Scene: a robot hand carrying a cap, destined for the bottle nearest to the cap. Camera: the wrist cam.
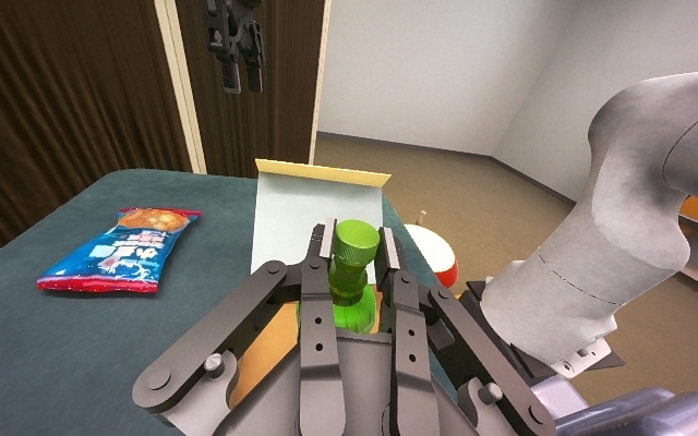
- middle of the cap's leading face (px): (353, 250)
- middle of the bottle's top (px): (350, 261)
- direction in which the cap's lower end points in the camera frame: [-0.19, 0.81, 0.55]
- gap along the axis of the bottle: 12.6 mm
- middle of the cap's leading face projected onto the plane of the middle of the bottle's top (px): (349, 262)
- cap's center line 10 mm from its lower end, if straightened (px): (356, 239)

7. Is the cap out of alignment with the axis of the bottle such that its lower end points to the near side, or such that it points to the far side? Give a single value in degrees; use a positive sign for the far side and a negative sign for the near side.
-1.3

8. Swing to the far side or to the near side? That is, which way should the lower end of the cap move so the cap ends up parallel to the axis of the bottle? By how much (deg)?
1.3° to the far side

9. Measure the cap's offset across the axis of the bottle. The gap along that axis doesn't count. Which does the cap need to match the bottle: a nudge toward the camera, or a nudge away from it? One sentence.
It needs a nudge away from the camera.

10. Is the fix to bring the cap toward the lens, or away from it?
Away from the lens, 1.7 mm.
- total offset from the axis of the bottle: 1.8 mm
